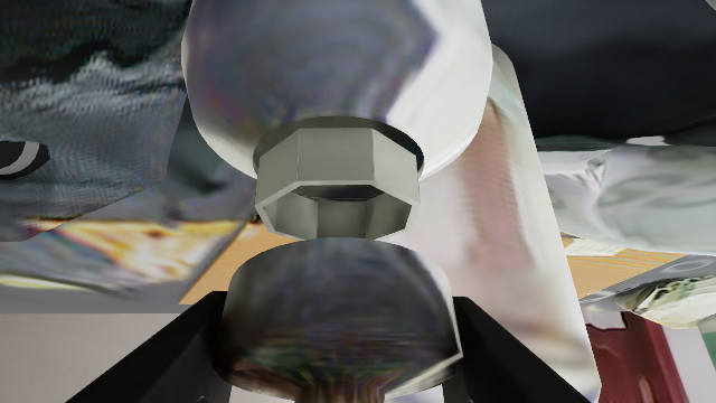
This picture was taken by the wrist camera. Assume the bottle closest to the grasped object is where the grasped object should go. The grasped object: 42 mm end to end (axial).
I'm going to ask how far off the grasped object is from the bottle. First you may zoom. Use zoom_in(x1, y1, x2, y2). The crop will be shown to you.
zoom_in(160, 103, 460, 403)
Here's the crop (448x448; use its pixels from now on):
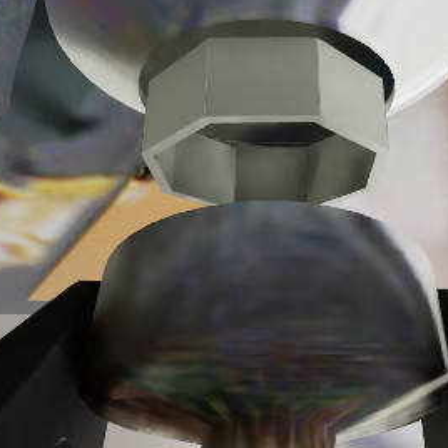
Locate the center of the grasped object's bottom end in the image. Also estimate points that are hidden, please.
(270, 286)
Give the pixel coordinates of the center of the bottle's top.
(266, 173)
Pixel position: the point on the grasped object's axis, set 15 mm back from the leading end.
(268, 426)
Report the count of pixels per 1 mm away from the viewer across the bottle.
3.2
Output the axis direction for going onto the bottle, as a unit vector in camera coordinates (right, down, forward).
[-0.01, -0.89, 0.45]
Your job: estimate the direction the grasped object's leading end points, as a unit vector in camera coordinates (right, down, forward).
[-0.02, -0.76, 0.65]
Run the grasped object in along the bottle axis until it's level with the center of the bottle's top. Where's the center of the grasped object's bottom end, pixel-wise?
(271, 173)
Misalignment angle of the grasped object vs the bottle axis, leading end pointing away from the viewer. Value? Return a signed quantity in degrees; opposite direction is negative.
+13
